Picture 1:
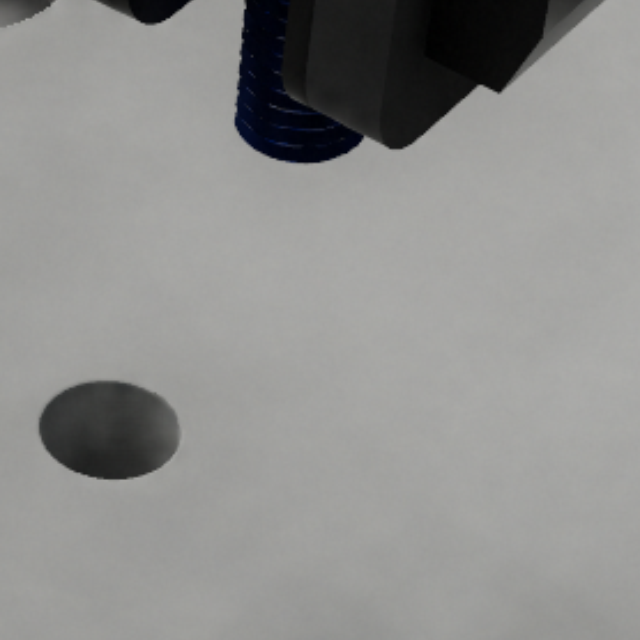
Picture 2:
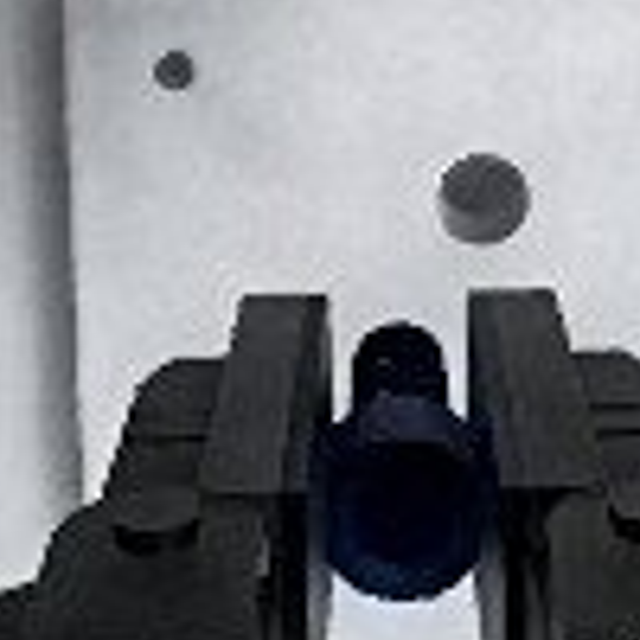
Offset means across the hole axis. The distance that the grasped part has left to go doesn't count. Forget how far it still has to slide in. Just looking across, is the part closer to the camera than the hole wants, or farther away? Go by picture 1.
farther away

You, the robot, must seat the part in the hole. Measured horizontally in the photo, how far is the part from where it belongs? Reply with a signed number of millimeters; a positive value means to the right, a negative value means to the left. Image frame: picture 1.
+10.1 mm

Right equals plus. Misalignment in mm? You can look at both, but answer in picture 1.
10.1 mm

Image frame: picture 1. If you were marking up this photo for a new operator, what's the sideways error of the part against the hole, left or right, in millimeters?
Right, 10.1 mm
